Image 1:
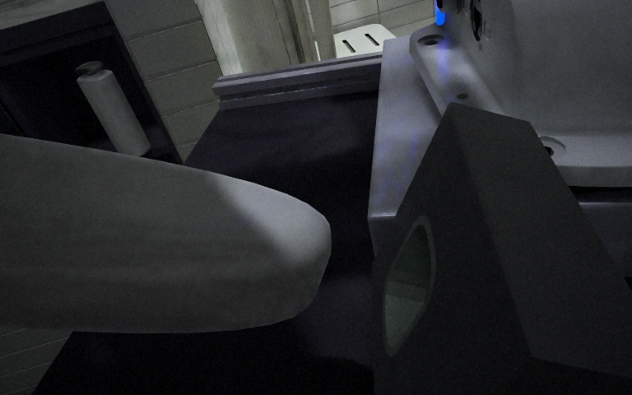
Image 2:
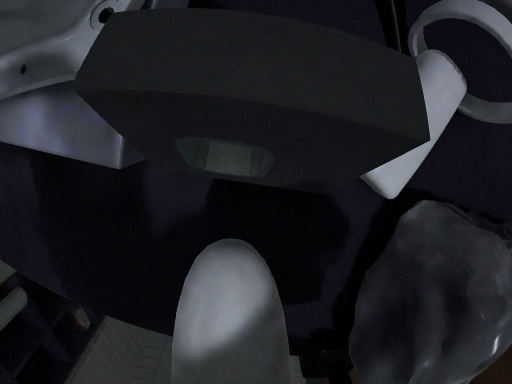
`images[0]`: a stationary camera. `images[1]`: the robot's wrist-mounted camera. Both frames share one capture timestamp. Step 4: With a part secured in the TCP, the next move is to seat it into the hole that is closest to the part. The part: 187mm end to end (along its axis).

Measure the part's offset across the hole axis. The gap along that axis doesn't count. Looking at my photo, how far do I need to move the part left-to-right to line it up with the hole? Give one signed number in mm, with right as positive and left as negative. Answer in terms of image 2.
-6.2 mm
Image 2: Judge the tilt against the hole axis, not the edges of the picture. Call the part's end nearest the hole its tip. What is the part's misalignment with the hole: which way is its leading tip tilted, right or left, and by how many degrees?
Left, 7 degrees
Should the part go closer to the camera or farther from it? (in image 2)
Farther
